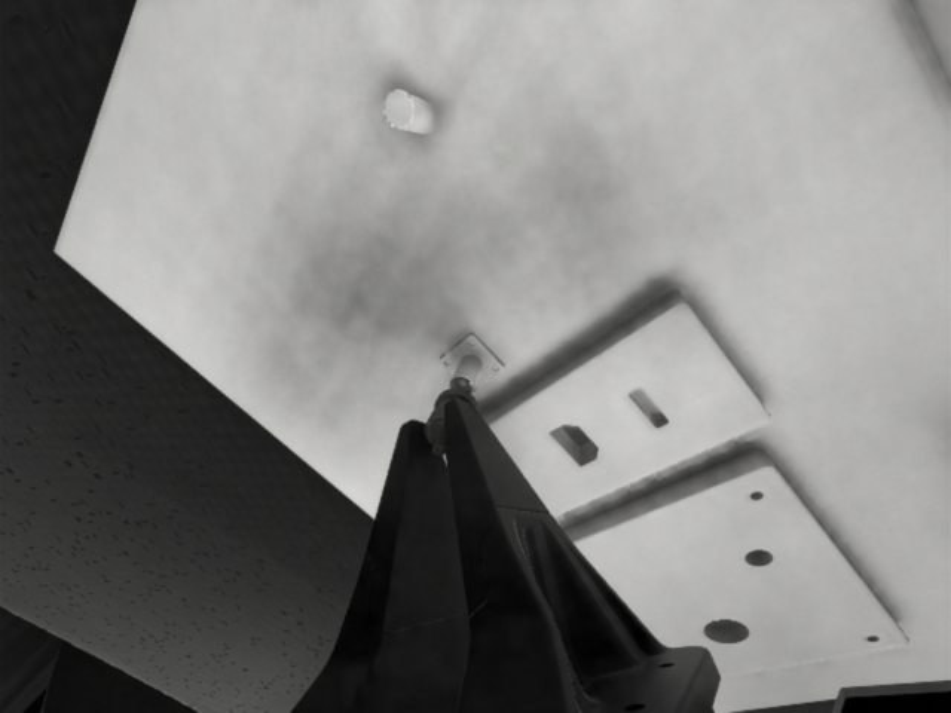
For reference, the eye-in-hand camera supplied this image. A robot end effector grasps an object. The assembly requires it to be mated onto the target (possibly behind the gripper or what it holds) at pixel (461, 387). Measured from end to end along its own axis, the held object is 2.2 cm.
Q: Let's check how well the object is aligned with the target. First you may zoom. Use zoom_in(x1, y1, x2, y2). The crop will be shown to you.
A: zoom_in(380, 330, 530, 480)
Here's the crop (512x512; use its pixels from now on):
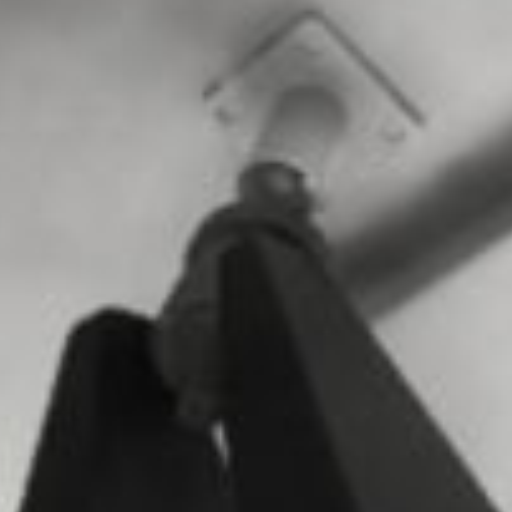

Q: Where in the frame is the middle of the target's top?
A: x=277, y=196

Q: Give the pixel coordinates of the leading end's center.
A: x=265, y=263

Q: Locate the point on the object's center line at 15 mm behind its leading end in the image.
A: x=222, y=360

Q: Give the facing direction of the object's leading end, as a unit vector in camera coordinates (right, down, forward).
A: [0.20, -0.44, 0.88]

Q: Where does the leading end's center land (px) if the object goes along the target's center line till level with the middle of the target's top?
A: x=267, y=257

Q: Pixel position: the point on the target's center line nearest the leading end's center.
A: x=275, y=201

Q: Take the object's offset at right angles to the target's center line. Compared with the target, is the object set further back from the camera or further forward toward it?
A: Further back

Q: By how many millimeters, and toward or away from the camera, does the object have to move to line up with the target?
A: 7.1 mm toward the camera.

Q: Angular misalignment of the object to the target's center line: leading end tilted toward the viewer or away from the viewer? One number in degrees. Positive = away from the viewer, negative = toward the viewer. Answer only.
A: +1
